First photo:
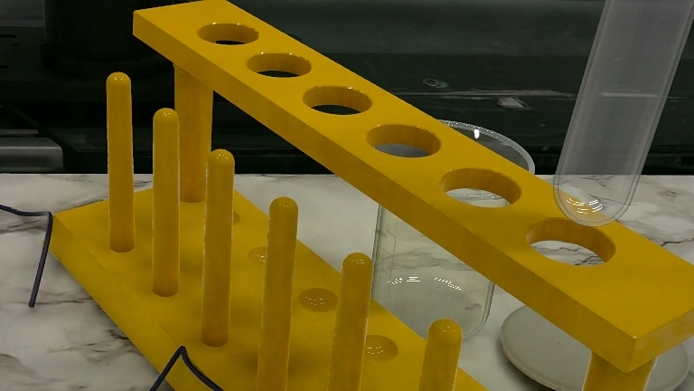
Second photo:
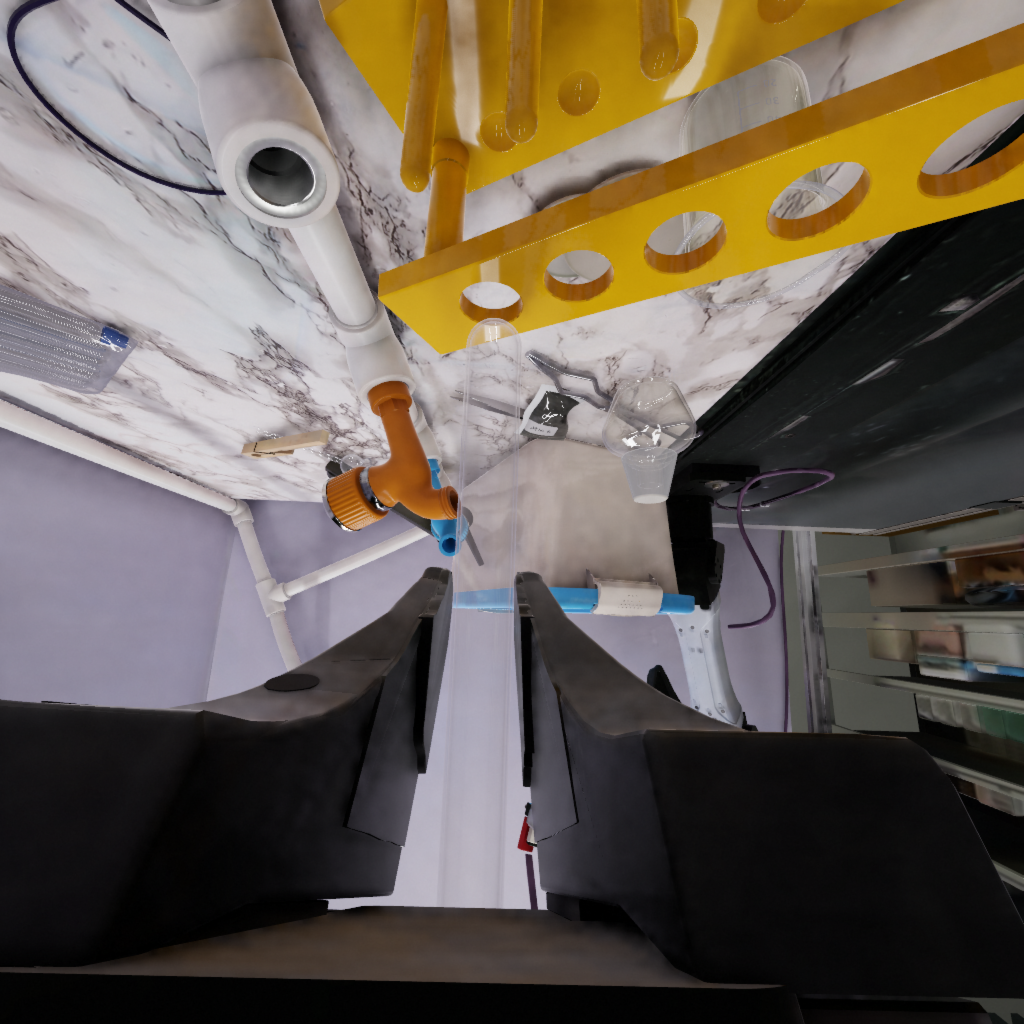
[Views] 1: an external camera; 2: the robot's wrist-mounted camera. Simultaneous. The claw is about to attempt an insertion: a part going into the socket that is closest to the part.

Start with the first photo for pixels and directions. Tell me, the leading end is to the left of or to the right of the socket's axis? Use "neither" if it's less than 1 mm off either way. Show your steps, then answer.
Leading end at (582,221), socket at (570,240)
Gap along the axis ≈ 4.7 mm
Pushed straight in, it lands at (578,236)
Its miss has a component of 7.3 px right
Scale that way ≈ 4.07 px/mm
Offset = 7.3 / 4.07 = 1.8 mm
=> right
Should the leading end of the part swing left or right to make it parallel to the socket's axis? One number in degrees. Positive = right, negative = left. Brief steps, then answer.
Leading end at (582,221)
50 mm back along its center line: (641,32)
If it were straight, that would be at (628,31)
The difference has a component of 13.7 px right
At about 4.55 px/mm, that's 13.7 / 4.55 = 3.0 mm
Its back end leans asin(3.0 / 50) = 3° that way, so its leading end points left
=> 3
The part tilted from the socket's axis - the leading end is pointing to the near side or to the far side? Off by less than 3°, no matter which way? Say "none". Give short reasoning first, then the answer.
If it were straight, the part would be seen about 62° from end-on
It's seen about 64° from end-on
Its back end leans 64 - 62 = 2° to the far side, so its leading end points to the near side
=> none
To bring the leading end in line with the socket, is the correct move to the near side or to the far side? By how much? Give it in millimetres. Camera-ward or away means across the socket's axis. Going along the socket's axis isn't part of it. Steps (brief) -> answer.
The first photo: leading end at (582,221), socket at (570,240)
The second photo: leading end at (495,322), socket at (490,305)
Let g be the gap along the axis, d the offset away from the first photo's camera, and s the offset to the right in the first photo
s ≈ 1.8 mm
In the first photo it looks 5.5 mm out along the axis: 0.87 g + 0.49 d = 5.5
In the second photo it looks 1.9 mm across the axis (right is positive): 0.9 d - 0.43 s = 1.9
Solving: g = 4.6 mm, d = 3.0 mm
=> 3.0 mm to the near side
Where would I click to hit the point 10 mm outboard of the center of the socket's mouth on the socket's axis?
(578,206)
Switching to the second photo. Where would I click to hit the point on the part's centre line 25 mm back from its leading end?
(492,388)
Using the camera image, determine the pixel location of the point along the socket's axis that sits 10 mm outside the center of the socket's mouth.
(489,330)
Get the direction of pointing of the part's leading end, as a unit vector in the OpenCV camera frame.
[0.03, -0.99, 0.16]
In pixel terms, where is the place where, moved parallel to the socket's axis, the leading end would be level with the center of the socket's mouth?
(495,311)
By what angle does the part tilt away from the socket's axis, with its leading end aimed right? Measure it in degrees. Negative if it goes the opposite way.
0
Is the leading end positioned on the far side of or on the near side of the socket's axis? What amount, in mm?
2.9 mm to the far side
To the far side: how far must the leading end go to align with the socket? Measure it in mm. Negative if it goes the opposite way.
-2.9
